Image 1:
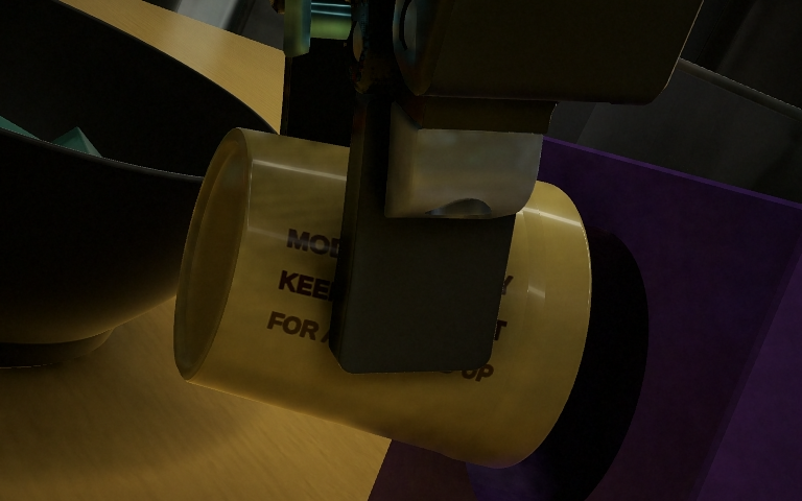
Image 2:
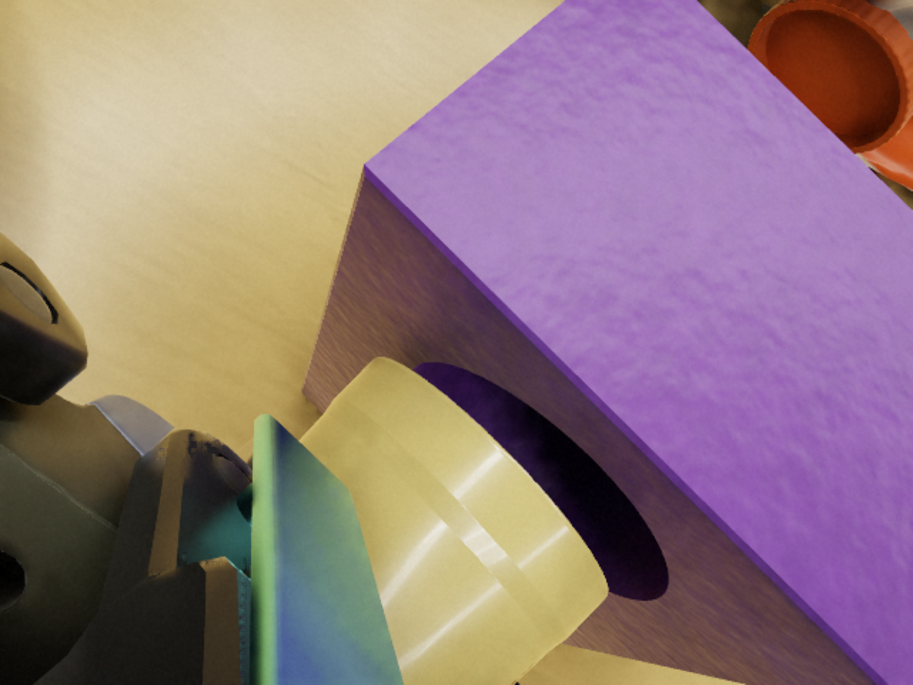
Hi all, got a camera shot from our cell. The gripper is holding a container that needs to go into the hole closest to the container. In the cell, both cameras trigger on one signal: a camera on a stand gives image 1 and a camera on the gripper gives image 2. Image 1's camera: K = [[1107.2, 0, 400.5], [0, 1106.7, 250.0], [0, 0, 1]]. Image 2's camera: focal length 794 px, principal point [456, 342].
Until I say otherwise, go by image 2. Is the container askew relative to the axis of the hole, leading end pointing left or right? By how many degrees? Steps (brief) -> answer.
Leading end at [484, 477]
10 mm back along its center line: [433, 528]
If it were straight, that would be at [436, 530]
The difference has a component of 3.7 px left
At about 7.44 px/mm, that's 3.7 / 7.44 = 0.5 mm
Its tail end leans asin(0.5 / 10) = 3° that way, so its leading end points right
Answer: 3° right
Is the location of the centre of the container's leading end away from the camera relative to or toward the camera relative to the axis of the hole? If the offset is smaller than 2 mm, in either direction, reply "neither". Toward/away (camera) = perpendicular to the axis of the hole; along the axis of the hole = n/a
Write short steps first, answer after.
Image 2: leading end at [484, 477], hole at [527, 485]
Image 1: leading end at [514, 323], hole at [546, 374]
Let g be the gap along the axis, d the offset away from image 2's camera, and s the offset to the right in image 2
s ≈ -5.3 mm
In image 2 it looks 3.1 mm out along the axis: 0.95 g + 0.3 d + 0.01 s = 3.1
In image 1 it looks -6.3 mm across the axis (down is positive): 1.0 d + 0.01 s = -6.3
Solving: g = 5.3 mm, d = -6.2 mm
Answer: Toward
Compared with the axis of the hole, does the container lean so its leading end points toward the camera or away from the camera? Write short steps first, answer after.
If it were straight, the container would be seen about 74° from end-on
It's seen about 81° from end-on
Its tail end leans 81 - 74 = 7° away from the camera, so its leading end points toward the camera
Answer: Toward
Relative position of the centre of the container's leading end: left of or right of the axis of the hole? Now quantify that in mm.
5.3 mm left
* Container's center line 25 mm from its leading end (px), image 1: [374, 295]
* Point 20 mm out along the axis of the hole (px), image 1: [441, 341]
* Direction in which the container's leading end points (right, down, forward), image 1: [0.91, 0.20, 0.37]
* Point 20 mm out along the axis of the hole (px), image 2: [436, 588]
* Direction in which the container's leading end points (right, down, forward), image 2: [0.71, -0.66, 0.25]
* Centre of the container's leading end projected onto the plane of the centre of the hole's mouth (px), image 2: [509, 450]
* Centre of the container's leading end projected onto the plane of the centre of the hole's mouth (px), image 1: [540, 332]
